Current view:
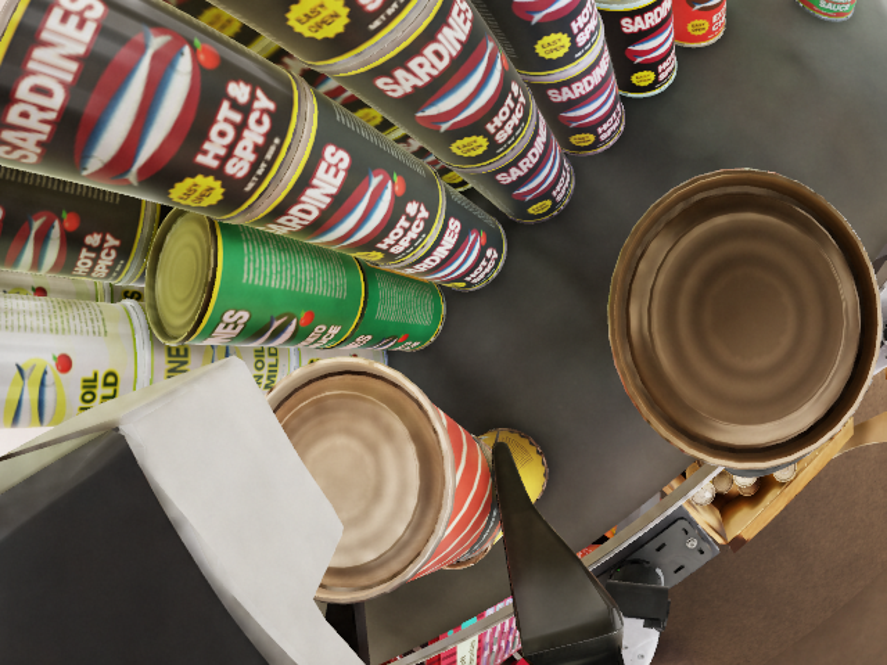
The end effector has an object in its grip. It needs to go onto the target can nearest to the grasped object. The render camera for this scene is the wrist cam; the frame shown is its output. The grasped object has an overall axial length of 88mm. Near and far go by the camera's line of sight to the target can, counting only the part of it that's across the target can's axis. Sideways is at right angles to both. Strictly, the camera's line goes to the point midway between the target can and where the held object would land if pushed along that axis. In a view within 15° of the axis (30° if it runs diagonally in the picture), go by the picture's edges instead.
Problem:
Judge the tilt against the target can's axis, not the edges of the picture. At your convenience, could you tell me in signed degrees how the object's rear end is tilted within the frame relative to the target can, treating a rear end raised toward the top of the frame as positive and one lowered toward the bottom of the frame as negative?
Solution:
+9.1°
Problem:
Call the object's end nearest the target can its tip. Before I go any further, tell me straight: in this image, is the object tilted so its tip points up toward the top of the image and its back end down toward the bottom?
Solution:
No
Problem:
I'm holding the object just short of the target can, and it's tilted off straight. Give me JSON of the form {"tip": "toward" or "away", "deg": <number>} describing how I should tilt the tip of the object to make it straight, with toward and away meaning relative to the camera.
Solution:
{"tip": "toward", "deg": 20.3}
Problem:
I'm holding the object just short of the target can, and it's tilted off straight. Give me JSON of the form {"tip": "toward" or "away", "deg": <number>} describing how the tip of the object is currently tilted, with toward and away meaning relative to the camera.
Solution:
{"tip": "away", "deg": 20.3}
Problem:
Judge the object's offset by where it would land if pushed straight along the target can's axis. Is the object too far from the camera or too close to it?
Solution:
Too close to the camera, by 19 mm.
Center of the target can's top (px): (439, 515)
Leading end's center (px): (441, 496)
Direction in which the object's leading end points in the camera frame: [0.27, 0.38, 0.89]
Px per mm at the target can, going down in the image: 2.2
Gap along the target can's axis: 19 mm
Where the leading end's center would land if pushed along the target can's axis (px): (462, 483)
